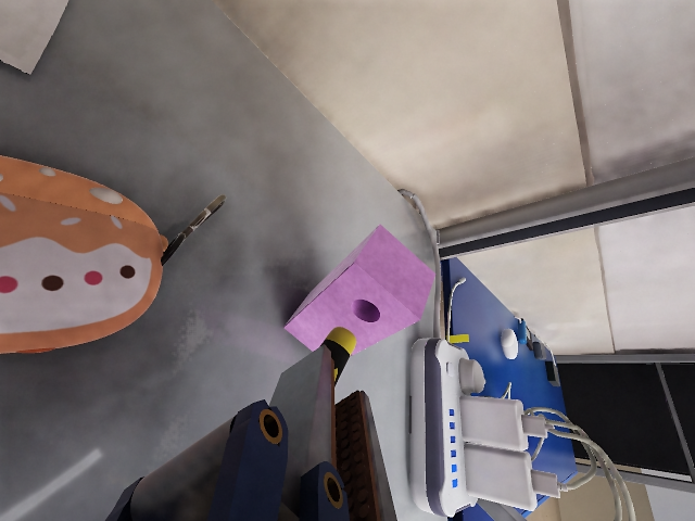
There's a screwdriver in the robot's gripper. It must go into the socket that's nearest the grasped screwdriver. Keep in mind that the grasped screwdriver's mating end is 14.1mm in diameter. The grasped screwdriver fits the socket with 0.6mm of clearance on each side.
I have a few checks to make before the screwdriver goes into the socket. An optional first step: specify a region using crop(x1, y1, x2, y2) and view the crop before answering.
crop(290, 280, 400, 390)
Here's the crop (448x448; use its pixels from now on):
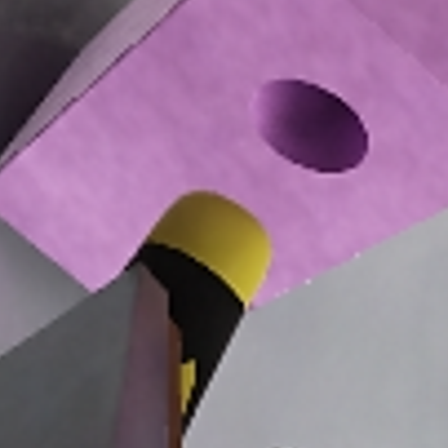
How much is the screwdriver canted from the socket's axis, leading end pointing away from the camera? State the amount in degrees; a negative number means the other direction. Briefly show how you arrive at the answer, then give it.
If it were straight, the screwdriver would be seen about 56° from end-on
It's seen about 70° from end-on
Its back end leans 70 - 56 = 14° away from the camera, so its leading end points towards the camera
Final answer: -14
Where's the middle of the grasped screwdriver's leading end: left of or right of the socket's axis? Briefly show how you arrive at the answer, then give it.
Leading end at (234, 210), socket at (308, 127)
Gap along the axis ≈ 14.2 mm
Pushed straight in, it lands at (281, 125)
Its miss has a component of 24.0 px left
Scale that way ≈ 8.28 px/mm
Offset = 24.0 / 8.28 = 2.9 mm
Final answer: left
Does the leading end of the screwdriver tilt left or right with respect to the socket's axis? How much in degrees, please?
3° right
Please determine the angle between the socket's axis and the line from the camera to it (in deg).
51
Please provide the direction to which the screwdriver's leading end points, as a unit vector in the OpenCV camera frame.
[0.50, -0.69, 0.52]
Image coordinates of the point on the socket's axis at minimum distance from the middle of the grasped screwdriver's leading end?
(262, 214)
